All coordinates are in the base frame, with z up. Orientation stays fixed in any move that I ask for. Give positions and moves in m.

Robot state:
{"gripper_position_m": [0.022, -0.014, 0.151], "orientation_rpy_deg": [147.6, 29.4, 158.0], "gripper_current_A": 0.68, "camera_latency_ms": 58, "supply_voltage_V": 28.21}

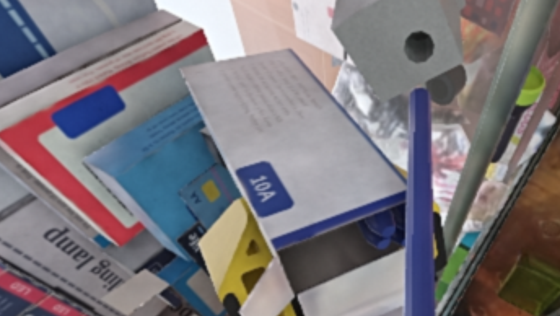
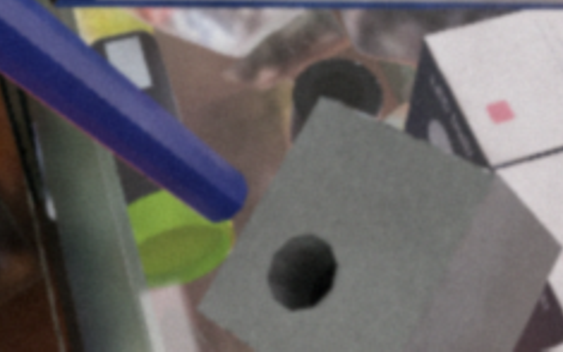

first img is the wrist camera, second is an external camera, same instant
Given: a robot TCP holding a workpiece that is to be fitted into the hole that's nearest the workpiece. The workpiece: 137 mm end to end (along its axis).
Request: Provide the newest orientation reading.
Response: [147.6, 29.4, 158.0]
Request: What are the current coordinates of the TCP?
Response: [0.022, -0.014, 0.151]
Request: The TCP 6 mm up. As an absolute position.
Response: [0.022, -0.014, 0.157]
